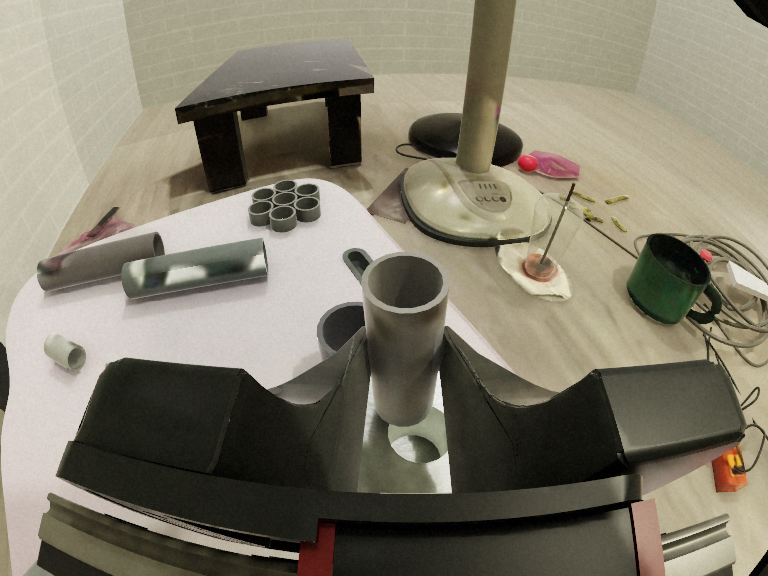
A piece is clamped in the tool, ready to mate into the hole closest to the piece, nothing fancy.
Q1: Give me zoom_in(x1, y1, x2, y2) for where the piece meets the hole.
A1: zoom_in(270, 236, 610, 576)
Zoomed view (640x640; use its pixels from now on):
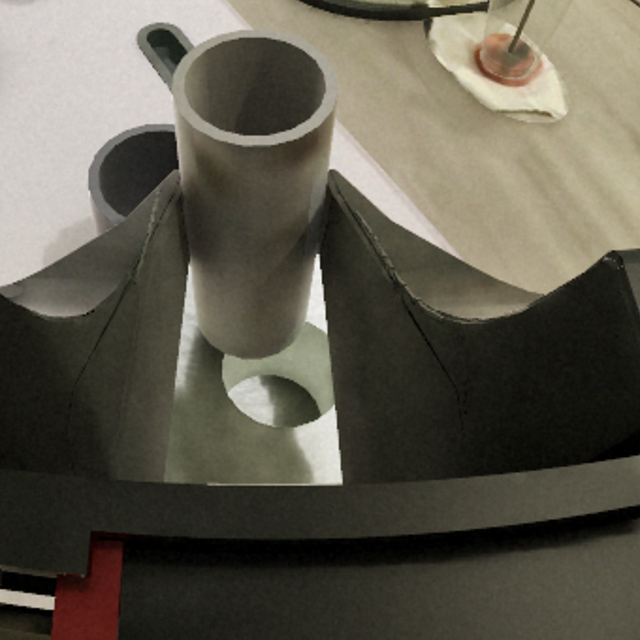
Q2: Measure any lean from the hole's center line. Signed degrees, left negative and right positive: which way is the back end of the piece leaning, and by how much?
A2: -3°
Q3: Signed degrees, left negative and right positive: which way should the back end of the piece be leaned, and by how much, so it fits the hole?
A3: +3°
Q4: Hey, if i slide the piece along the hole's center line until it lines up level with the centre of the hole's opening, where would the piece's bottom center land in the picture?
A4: x=250, y=317
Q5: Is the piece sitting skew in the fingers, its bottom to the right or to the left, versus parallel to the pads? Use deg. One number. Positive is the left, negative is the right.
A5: 0
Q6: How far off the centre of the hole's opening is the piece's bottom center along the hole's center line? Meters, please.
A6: 0.0043 m
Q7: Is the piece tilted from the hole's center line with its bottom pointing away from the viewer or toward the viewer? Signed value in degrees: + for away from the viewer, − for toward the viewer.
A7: 2
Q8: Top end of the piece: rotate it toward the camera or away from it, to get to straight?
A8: Away
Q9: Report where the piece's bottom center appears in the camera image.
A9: x=251, y=309
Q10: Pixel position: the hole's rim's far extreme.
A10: x=294, y=317
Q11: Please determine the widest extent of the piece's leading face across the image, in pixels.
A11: 111 px
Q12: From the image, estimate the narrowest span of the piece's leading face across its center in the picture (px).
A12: 96 px
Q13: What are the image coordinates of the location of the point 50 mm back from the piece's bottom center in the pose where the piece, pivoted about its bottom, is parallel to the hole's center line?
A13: x=270, y=179
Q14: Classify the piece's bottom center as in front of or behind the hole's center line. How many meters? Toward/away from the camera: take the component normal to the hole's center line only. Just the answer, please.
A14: behind, 0.0124 m
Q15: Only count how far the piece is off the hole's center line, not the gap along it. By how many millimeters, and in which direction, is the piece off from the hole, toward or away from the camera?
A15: 12.4 mm away from the camera
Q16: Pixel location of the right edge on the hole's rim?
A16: x=345, y=381
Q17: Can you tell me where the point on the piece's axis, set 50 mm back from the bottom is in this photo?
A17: x=253, y=182
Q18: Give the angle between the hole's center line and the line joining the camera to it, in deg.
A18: 25°
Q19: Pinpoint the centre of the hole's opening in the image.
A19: x=284, y=370
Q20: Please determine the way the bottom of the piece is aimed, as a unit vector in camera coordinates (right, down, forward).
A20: [0.03, 0.70, 0.71]
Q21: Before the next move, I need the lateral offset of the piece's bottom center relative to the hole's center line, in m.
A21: 0.0163 m
